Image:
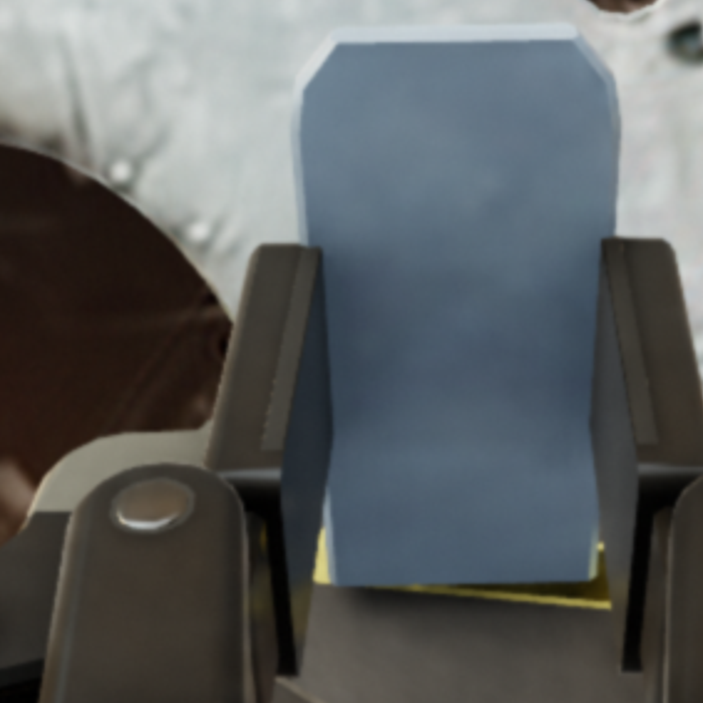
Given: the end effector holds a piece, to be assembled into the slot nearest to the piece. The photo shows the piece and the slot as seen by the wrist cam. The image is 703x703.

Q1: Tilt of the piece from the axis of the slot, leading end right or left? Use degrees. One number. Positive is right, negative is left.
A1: 1.6

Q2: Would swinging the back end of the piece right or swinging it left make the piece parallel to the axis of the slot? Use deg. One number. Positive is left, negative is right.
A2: -1.6

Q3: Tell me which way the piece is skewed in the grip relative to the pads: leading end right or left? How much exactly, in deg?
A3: 0.7 degrees right

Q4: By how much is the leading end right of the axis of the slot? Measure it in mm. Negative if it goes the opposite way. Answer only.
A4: -3.4

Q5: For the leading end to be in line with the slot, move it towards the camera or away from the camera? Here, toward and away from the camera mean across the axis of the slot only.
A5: Away

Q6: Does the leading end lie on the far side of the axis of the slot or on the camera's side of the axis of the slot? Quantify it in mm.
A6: 4.5 mm to the camera's side

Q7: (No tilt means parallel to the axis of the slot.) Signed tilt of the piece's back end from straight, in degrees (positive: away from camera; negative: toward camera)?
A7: +2.5°

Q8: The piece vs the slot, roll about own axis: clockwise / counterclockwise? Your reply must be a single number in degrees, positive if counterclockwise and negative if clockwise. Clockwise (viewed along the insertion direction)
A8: 7.3

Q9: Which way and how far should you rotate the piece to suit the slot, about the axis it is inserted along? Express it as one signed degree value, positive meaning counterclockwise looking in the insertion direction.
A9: -7.3°
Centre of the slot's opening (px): (492, 565)
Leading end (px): (462, 571)
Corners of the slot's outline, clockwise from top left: (353, 527), (640, 553), (640, 605), (341, 577)
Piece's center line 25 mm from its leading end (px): (459, 389)
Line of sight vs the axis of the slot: 45.1 degrees

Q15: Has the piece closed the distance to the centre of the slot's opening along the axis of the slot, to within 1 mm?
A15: No
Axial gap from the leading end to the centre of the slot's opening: 3.4 mm
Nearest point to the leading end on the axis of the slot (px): (493, 544)
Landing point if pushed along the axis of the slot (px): (462, 592)
